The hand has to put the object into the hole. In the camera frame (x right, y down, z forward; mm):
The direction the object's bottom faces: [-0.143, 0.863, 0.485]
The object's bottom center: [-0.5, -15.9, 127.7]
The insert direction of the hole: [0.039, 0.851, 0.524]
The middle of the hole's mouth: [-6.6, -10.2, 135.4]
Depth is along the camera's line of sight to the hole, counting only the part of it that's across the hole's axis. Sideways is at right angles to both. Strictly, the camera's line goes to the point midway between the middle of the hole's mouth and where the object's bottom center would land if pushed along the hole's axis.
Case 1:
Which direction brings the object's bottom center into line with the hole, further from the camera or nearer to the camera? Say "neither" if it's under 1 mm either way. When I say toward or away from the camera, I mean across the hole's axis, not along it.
further
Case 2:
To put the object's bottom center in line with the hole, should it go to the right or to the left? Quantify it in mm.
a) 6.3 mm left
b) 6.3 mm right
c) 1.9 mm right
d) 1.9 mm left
a
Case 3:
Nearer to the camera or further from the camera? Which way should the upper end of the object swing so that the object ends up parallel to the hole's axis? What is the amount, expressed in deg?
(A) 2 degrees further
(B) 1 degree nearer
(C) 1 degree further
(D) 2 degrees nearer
D
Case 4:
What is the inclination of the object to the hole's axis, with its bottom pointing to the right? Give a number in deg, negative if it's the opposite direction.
-11
